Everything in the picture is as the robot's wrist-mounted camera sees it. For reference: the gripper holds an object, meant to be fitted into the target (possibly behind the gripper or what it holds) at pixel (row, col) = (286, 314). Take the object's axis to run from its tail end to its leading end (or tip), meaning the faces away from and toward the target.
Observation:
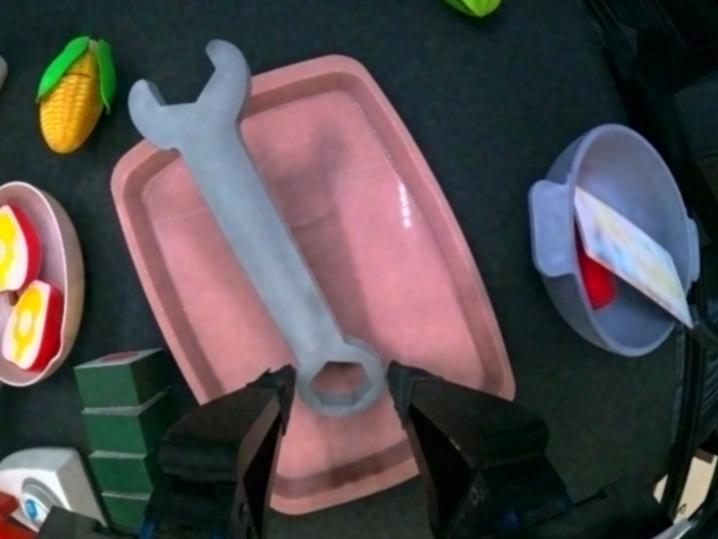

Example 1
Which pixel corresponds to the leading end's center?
(268, 250)
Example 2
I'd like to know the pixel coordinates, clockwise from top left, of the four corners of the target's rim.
(115, 175), (351, 60), (513, 398), (282, 511)
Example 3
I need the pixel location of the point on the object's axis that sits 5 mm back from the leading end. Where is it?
(266, 253)
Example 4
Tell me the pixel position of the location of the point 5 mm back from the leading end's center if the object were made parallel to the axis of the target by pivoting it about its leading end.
(266, 249)
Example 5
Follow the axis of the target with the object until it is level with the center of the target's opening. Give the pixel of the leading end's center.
(276, 256)
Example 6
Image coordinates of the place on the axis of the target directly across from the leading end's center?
(314, 286)
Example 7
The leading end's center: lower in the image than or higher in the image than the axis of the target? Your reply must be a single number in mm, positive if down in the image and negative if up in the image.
-13.5
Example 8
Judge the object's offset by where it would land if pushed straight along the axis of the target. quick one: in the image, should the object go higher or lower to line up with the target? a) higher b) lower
b
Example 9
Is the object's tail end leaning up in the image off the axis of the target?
no
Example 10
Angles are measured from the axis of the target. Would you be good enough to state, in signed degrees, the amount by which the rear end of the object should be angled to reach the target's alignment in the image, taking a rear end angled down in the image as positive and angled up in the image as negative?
-20°
